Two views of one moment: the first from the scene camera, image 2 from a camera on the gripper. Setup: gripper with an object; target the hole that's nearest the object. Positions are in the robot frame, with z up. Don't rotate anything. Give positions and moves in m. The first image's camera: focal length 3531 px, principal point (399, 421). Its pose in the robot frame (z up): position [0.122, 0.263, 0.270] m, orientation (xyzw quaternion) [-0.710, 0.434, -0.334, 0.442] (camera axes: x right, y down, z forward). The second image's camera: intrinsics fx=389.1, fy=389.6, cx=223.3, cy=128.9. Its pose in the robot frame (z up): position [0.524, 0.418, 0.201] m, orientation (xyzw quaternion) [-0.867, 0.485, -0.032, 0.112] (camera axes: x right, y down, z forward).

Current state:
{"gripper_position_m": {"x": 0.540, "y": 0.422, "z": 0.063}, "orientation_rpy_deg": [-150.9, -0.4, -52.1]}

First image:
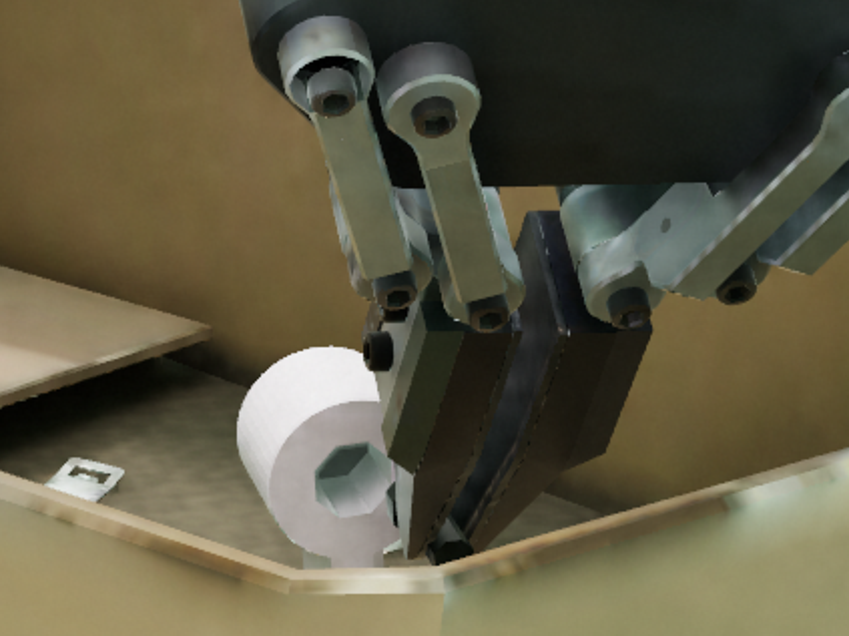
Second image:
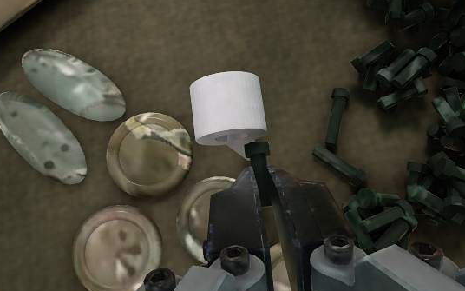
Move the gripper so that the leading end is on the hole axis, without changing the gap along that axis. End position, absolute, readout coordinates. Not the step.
{"x": 0.535, "y": 0.428, "z": 0.065}

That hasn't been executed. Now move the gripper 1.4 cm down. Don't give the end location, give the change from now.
{"x": 0.000, "y": 0.000, "z": -0.014}
